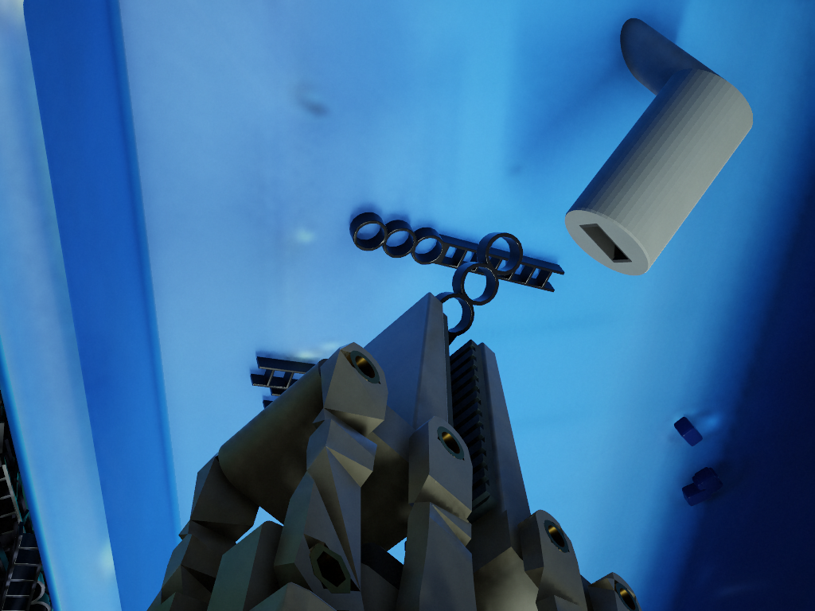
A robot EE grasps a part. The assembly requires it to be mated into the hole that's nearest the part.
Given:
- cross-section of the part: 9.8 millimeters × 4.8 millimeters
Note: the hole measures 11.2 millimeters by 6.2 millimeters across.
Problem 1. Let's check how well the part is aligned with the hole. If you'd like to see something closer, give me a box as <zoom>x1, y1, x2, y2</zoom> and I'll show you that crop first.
<zoom>410, 110, 700, 400</zoom>
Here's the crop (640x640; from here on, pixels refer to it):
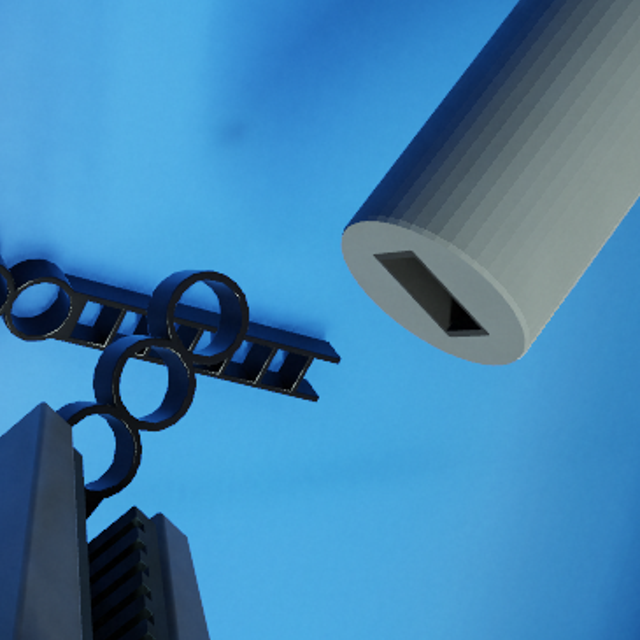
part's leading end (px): (226, 281)
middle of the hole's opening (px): (431, 294)
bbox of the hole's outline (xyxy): [380, 256, 482, 331]
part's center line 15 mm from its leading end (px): (138, 390)
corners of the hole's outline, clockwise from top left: (380, 260), (414, 256), (482, 329), (446, 331)
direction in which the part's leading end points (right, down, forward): [0.63, -0.76, 0.17]
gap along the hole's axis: 11 mm
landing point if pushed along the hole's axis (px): (288, 202)
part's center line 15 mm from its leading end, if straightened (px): (142, 389)
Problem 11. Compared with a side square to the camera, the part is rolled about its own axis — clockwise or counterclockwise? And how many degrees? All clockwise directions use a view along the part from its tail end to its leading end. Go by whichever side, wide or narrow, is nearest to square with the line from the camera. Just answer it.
clockwise, 22.6 deg
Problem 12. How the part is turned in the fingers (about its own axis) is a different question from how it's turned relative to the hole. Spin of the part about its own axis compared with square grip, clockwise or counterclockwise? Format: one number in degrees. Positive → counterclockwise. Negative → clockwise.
-1.3
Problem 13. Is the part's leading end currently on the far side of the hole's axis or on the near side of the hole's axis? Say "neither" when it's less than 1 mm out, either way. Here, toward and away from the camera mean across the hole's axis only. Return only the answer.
far side
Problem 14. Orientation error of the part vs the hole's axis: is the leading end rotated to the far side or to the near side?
near side
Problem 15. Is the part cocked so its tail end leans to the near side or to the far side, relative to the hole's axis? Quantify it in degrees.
far side, 4.1 deg
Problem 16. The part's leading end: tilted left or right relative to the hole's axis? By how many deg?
right, 1.3 deg
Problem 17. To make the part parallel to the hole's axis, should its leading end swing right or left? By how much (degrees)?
left, 1.3 deg
